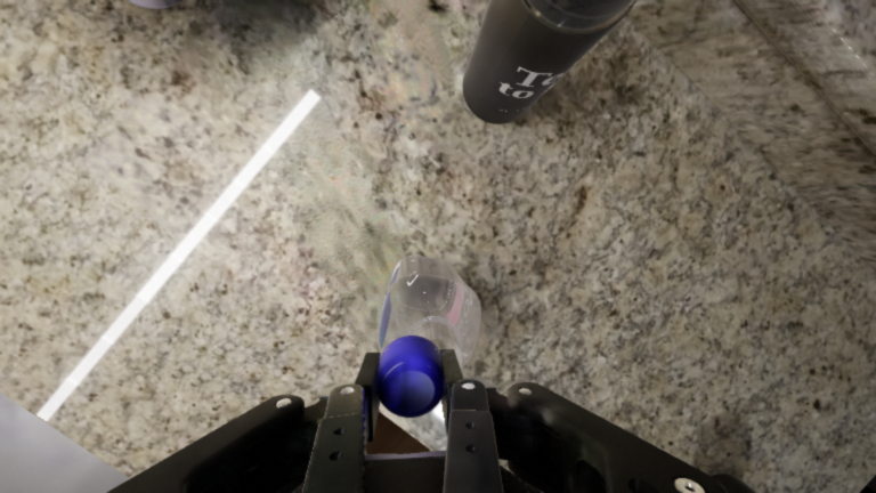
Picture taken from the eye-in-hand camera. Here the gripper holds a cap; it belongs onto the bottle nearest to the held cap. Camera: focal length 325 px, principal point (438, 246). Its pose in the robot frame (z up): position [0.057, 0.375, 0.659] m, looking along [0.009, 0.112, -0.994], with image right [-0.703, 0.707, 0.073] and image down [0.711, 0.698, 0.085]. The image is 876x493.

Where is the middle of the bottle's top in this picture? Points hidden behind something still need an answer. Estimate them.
(437, 360)
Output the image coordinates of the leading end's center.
(411, 365)
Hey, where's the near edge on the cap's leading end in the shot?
(408, 335)
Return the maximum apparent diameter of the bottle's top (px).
51
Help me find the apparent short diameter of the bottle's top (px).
48
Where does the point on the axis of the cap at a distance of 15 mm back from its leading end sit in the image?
(411, 383)
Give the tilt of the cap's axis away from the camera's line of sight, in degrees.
30
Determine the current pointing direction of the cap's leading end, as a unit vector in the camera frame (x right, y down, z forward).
[-0.08, -0.18, 0.98]
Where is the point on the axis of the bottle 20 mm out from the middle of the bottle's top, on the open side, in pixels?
(440, 380)
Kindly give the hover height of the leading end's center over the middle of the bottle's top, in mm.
4.9
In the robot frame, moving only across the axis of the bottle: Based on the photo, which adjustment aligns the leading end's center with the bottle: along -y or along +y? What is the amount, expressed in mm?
9.3 mm +y
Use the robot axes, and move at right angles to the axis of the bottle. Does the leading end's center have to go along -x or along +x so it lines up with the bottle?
-x
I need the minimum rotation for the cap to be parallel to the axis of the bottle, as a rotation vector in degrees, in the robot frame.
[4, -4, 0]
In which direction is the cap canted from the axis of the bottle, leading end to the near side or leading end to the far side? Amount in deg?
5° to the near side
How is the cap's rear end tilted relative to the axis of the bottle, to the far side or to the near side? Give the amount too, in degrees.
5° to the far side
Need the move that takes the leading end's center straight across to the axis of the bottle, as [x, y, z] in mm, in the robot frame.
[-8.7, 9.3, 0.0]
